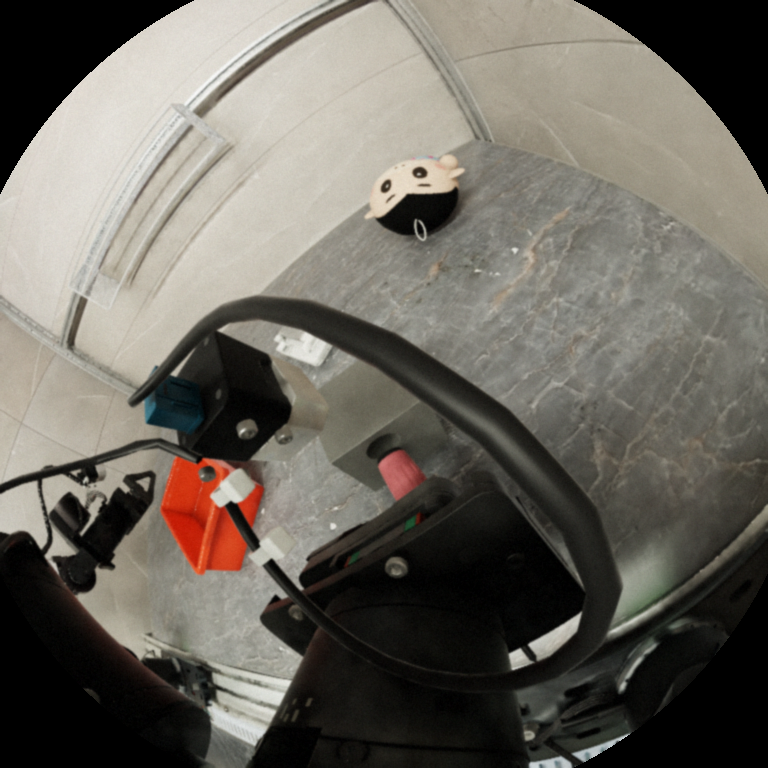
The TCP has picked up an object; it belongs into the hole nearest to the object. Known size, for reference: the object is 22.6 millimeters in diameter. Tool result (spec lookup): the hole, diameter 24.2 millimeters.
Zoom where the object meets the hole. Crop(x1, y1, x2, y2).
crop(320, 410, 420, 510)
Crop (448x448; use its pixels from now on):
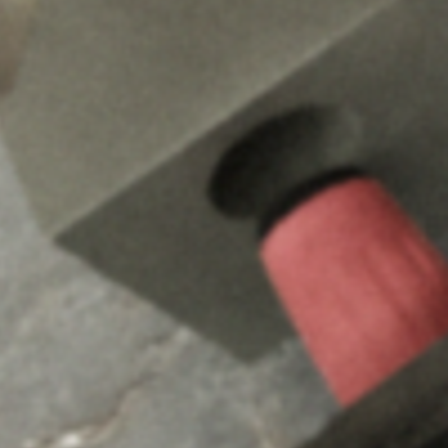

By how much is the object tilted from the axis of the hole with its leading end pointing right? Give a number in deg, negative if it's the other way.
-2

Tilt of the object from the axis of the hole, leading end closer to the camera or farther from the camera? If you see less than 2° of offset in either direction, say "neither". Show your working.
Leading end at [304, 195]
20 mm back along its center line: [380, 310]
If it were straight, that would be at [369, 305]
The difference has a component of 12.2 px farther from the camera
At about 3.1 px/mm, that's 12.2 / 3.1 = 3.9 mm
Its back end leans asin(3.9 / 20) = 11° that way, so its leading end points closer to the camera
So: Closer
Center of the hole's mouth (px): [285, 164]
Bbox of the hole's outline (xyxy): [207, 104, 360, 219]
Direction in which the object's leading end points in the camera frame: [-0.51, -0.69, 0.51]

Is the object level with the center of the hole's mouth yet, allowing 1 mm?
No
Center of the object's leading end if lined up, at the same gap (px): [303, 194]
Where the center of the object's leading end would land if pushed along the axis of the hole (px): [286, 165]
